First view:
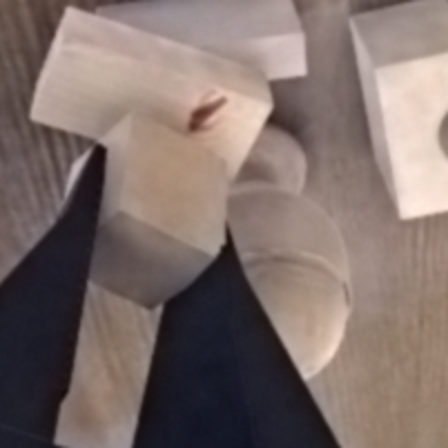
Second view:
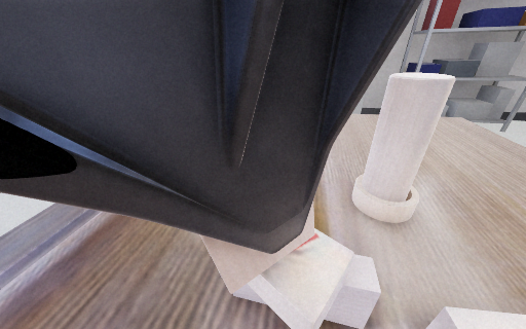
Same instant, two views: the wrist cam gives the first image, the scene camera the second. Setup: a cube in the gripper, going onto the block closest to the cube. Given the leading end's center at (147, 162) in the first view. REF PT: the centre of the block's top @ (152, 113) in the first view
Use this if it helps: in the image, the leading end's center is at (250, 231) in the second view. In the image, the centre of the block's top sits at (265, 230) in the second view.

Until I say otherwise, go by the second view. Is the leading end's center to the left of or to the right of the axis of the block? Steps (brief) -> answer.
Leading end at (250, 231), block at (265, 230)
Gap along the axis ≈ 8.5 mm
Pushed straight on, it lands at (252, 247)
Its miss has a component of 14.1 px to the left
Scale that way ≈ 2.67 px/mm
Offset = 14.1 / 2.67 = 5.3 mm
=> left

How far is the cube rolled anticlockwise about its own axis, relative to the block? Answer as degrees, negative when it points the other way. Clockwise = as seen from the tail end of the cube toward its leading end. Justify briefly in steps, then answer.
Across its leading end, its midline runs from (211, 257) to (284, 208)
Matched to the block, that would run from (216, 263) to (278, 205)
So it's rolled about 12° clockwise
=> -12

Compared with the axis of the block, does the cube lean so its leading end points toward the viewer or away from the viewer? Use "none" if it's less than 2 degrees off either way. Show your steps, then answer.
Leading end at (250, 231)
10 mm back along its center line: (244, 209)
If it were straight, that would be at (249, 208)
The difference has a component of 1.0 px toward the viewer
At about 2.2 px/mm, that's 1.0 / 2.2 = 0.5 mm
Its tail end leans asin(0.5 / 10) = 3° that way, so its leading end points away from the viewer
=> away

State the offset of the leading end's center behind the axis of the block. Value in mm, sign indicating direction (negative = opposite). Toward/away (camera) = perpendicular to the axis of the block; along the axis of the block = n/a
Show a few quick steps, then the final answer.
The second view: leading end at (250, 231), block at (265, 230)
The first view: leading end at (147, 162), block at (152, 113)
Let g be the gap along the axis, d the offset away from the second view's camera, and s the offset to the right in the second view
s ≈ -5.3 mm
In the second view it looks -0.2 mm out along the axis: 0.67 g + 0.74 d + 0.03 s = -0.2
In the first view it looks 12.6 mm out along the axis: 0.62 g - 0.71 d - 0.32 s = 12.6
Solving: g = 8.6 mm, d = -7.8 mm
=> -7.8

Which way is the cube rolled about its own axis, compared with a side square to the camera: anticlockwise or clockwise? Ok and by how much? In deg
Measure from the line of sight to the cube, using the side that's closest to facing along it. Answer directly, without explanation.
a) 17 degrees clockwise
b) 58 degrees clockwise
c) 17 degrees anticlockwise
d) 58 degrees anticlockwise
c
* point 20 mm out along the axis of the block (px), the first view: (154, 165)
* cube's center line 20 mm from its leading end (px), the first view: (138, 225)
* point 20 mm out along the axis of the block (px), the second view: (264, 188)
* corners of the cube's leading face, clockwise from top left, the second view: (196, 227), (261, 189), (315, 235), (233, 299)
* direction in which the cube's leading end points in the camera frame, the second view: [0.18, 0.83, 0.54]
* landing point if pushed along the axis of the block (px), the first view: (147, 140)

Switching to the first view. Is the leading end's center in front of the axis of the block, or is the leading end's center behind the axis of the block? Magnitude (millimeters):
9.3 mm behind
